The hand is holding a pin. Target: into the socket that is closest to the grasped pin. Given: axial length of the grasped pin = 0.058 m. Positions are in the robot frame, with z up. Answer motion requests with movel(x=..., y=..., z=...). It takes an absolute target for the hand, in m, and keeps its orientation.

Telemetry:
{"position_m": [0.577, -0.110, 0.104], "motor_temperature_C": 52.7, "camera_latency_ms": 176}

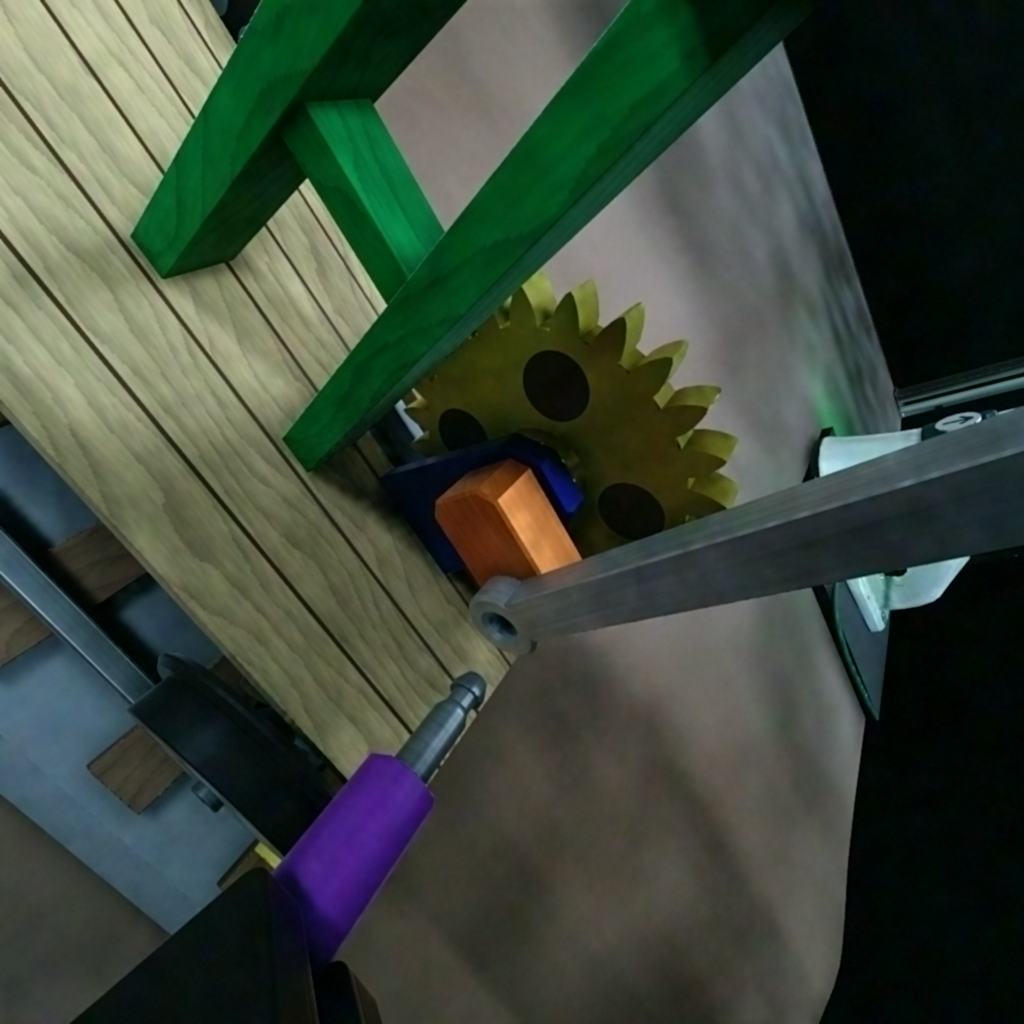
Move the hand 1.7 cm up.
movel(x=0.577, y=-0.110, z=0.121)
